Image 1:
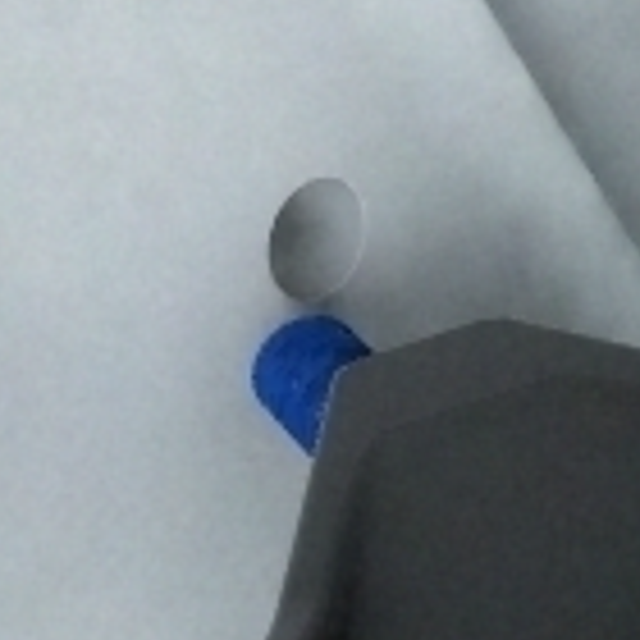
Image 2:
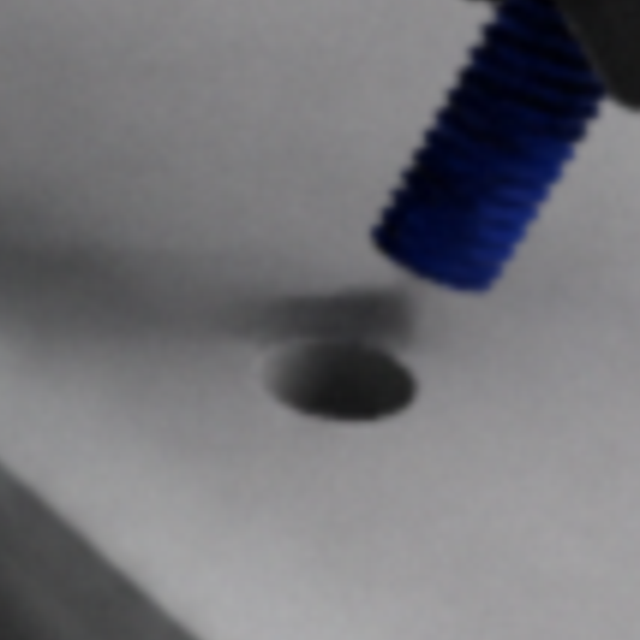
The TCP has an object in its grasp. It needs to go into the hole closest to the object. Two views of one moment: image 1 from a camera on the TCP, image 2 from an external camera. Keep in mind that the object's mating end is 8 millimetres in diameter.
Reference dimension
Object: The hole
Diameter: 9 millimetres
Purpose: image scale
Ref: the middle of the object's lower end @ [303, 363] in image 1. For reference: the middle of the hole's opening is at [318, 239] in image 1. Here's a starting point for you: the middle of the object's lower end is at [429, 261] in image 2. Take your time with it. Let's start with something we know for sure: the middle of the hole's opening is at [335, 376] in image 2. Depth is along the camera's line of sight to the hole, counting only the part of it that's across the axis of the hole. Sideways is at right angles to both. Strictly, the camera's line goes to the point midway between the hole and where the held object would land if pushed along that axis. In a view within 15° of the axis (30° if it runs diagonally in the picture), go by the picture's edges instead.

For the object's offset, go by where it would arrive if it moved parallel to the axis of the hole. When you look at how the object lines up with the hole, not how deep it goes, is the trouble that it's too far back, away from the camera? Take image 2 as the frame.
Yes
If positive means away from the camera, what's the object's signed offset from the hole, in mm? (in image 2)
+7.9 mm
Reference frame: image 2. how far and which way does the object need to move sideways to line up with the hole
3.5 mm left
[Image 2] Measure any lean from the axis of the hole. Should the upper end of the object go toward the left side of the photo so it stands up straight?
Yes
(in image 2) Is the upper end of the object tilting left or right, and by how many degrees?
Right, 14 degrees
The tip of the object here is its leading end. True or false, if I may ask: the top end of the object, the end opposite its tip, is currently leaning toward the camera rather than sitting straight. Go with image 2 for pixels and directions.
False
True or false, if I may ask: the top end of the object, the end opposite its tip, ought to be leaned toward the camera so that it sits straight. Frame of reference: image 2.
True
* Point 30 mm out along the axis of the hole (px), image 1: [628, 352]
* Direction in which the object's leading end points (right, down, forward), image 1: [-0.46, -0.36, 0.81]
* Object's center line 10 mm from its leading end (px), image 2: [517, 109]
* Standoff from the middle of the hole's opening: 4.5 mm
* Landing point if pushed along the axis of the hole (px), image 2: [412, 324]
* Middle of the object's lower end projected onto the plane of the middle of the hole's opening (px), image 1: [263, 346]
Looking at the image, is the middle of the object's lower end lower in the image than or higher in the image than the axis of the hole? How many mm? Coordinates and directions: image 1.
Lower, 8.6 mm
